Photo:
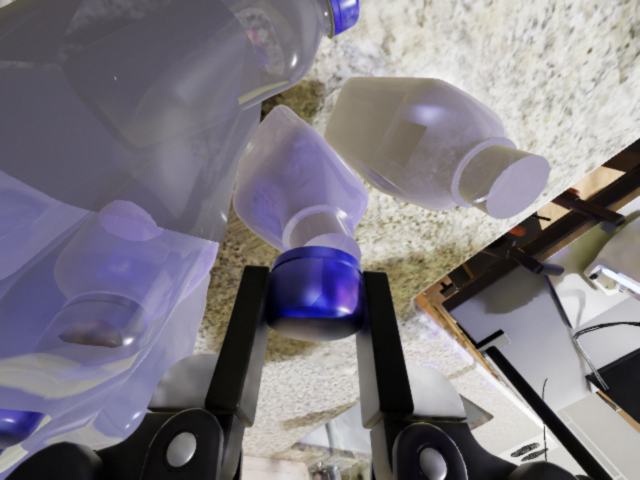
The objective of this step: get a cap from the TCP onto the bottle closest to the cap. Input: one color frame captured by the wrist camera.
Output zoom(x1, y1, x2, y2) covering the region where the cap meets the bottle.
zoom(220, 210, 380, 370)
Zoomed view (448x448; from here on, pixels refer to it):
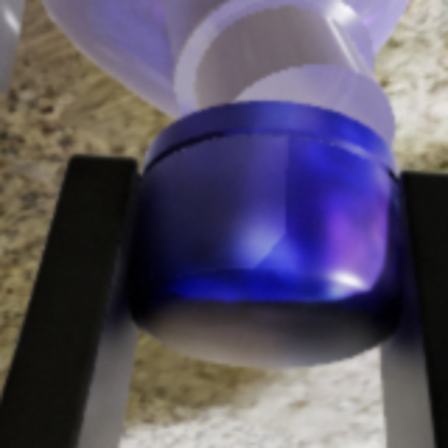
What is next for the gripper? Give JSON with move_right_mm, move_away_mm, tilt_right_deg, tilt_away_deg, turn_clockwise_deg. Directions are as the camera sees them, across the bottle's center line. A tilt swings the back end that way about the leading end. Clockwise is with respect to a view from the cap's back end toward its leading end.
{"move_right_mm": 5.3, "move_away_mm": 4.4, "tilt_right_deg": 18, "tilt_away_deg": -15, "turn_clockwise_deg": 0}
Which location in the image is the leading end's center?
(271, 175)
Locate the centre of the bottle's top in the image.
(304, 146)
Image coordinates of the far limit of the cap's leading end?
(302, 231)
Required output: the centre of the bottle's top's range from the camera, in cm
9.4 cm
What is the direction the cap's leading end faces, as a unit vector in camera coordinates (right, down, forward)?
[0.03, -0.78, 0.62]
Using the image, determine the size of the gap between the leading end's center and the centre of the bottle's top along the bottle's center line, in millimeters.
8.1 mm
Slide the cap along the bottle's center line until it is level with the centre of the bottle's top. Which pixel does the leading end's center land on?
(258, 136)
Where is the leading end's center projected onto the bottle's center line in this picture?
(319, 185)
